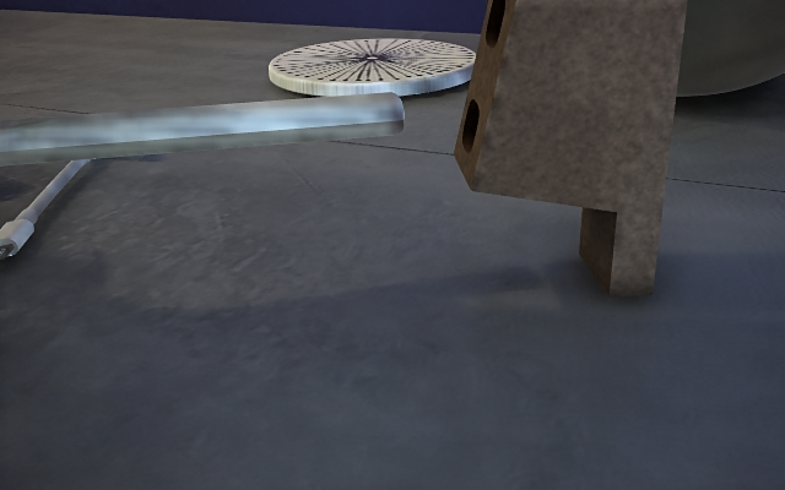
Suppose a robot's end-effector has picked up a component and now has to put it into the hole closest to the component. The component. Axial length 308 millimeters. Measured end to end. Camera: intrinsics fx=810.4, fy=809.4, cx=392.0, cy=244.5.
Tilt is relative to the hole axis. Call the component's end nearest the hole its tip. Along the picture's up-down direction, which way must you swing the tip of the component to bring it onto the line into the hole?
Downward

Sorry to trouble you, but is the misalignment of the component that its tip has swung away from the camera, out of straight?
Yes

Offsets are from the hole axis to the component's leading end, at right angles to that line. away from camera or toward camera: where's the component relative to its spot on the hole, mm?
away from camera, 5.4 mm

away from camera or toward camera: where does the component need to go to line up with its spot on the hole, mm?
toward camera, 5.4 mm

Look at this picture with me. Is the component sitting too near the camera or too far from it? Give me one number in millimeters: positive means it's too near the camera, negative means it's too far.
-5.4 mm
